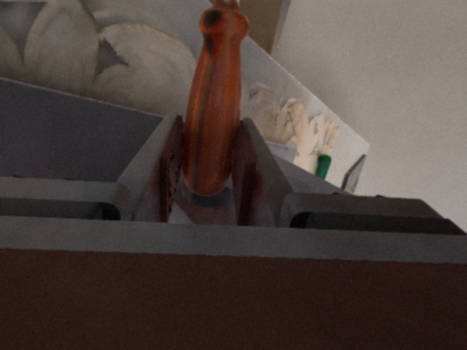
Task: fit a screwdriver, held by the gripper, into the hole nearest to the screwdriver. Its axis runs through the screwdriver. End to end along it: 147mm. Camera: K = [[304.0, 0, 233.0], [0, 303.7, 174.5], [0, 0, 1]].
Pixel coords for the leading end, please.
[204, 191]
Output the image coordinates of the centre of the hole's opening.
[211, 194]
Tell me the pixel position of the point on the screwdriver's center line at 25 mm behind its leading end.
[211, 131]
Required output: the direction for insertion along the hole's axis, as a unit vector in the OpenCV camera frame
[-0.16, 0.92, 0.36]
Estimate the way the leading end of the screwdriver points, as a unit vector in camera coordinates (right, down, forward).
[-0.15, 0.91, 0.39]
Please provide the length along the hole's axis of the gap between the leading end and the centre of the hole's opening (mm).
1.9
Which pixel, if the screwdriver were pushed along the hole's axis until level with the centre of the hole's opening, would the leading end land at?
[203, 195]
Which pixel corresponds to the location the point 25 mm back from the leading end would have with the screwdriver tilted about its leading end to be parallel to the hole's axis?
[212, 131]
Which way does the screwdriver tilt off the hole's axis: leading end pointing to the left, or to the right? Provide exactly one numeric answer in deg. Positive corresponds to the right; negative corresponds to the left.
1
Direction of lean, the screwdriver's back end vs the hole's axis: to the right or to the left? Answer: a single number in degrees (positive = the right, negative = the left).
-1
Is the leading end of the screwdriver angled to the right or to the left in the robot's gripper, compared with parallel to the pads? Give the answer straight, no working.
Left
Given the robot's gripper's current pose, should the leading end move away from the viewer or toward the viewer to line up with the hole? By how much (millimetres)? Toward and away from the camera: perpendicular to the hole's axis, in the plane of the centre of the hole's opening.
1.8 mm away
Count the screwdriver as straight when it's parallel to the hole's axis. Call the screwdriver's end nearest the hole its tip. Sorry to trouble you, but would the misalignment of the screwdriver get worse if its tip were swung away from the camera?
Yes
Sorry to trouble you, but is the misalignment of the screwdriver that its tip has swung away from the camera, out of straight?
Yes
